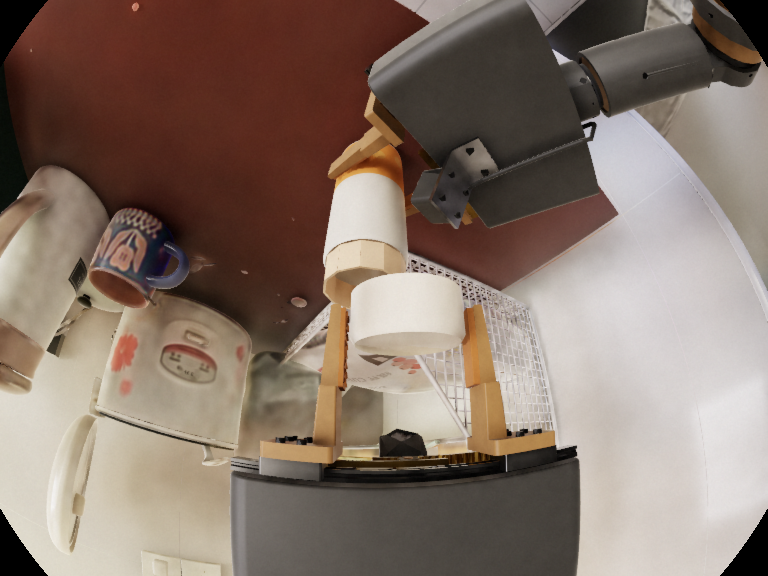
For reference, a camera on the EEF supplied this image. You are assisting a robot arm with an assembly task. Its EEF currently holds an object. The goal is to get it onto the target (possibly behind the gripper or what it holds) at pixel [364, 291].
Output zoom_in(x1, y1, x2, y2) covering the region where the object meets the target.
zoom_in(240, 60, 590, 410)
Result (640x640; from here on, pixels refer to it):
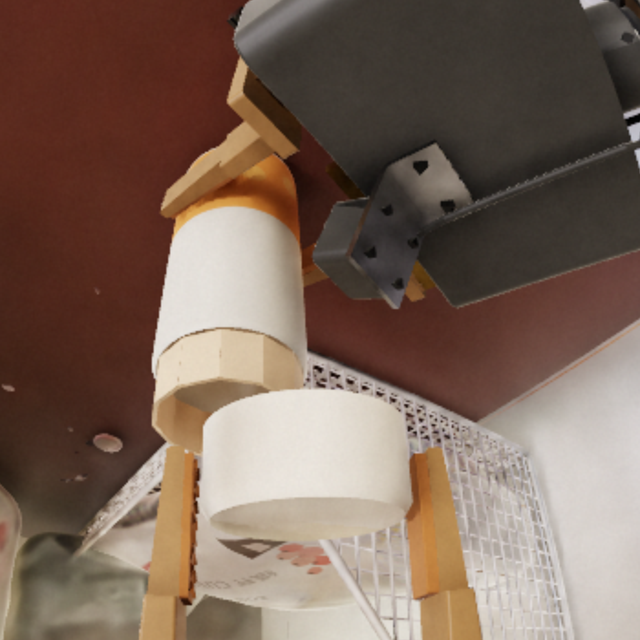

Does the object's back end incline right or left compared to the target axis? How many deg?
1° right

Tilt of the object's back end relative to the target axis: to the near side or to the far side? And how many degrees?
9° to the far side

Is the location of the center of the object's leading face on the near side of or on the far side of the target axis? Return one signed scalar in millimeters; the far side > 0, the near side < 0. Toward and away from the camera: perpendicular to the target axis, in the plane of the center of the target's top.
-24

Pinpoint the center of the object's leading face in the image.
(304, 433)

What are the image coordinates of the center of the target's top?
(227, 423)

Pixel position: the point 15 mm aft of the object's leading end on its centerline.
(306, 489)

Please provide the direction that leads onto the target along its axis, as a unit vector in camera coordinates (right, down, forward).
[0.00, -0.84, 0.54]

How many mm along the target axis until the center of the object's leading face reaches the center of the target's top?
18 mm

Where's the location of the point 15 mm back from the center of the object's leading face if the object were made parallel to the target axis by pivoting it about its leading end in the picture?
(306, 486)

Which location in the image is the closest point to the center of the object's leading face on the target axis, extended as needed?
(225, 474)

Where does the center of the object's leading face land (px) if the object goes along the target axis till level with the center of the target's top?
(301, 377)

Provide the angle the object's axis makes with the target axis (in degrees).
9
